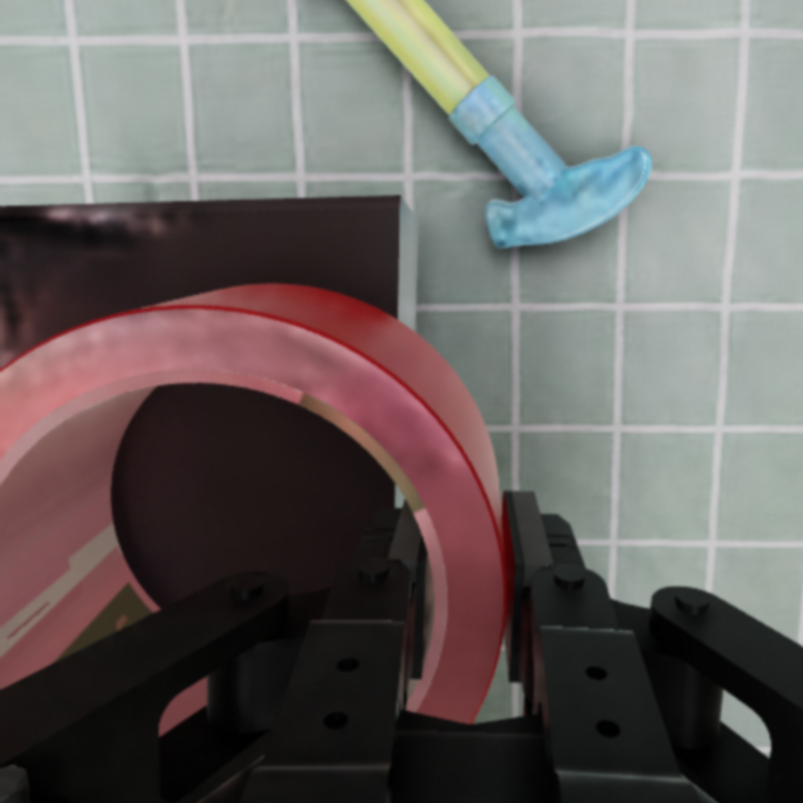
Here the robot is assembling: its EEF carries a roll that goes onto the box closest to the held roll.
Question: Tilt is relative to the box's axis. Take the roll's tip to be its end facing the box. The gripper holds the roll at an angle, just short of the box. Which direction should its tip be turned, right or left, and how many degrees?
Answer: Right, 2 degrees
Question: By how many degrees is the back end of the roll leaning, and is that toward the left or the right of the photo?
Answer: 2°, toward the right.
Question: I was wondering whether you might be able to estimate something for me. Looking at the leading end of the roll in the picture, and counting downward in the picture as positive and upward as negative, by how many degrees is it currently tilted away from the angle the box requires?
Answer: +2°
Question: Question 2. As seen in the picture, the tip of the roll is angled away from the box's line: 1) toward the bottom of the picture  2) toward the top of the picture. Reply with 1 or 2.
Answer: 1
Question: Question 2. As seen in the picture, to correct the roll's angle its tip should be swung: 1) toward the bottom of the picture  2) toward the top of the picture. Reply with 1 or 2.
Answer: 2
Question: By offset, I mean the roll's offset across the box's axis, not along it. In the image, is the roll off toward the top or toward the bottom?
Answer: Bottom
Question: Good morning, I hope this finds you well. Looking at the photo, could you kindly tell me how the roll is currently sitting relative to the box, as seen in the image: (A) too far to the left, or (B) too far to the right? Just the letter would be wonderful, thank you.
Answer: B
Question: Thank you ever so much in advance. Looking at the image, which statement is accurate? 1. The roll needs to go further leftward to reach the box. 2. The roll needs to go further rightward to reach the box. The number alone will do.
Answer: 1
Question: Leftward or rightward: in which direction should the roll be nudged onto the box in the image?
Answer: Leftward
